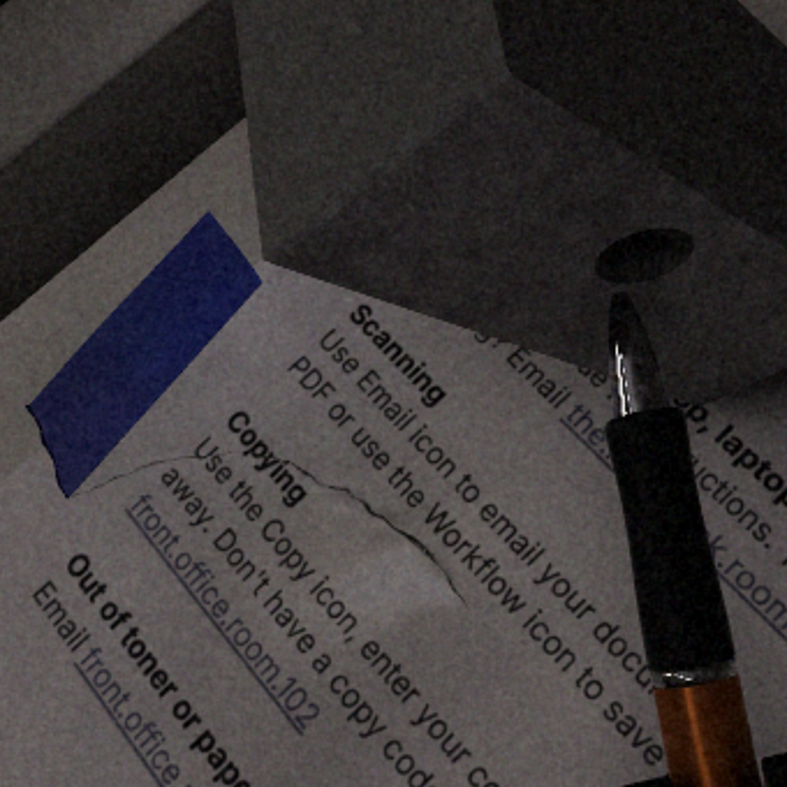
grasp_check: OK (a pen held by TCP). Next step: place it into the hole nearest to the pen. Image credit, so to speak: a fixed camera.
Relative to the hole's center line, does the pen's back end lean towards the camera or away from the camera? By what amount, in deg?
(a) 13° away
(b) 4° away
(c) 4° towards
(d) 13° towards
a
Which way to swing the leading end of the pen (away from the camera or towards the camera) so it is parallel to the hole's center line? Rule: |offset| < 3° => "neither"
away
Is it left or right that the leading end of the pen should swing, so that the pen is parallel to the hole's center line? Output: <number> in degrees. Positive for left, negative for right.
3
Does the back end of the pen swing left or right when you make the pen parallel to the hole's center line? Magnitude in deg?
right, 3°
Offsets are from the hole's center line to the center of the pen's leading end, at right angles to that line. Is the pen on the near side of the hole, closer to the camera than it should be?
No
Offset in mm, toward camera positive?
-4.6 mm
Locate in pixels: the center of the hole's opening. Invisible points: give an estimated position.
[644, 257]
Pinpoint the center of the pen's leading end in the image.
[619, 294]
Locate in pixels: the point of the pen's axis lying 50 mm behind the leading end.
[687, 639]
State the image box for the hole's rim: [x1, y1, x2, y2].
[594, 228, 694, 283]
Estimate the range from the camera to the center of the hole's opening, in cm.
14.6 cm
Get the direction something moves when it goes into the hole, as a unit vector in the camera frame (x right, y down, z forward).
[-0.18, -0.92, 0.33]
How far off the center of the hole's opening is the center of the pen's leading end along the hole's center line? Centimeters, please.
0.23 cm
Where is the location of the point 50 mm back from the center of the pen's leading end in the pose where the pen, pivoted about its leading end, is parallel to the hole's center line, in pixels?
[704, 634]
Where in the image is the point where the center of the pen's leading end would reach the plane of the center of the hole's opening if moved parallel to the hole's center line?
[615, 280]
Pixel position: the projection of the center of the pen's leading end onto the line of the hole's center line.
[647, 271]
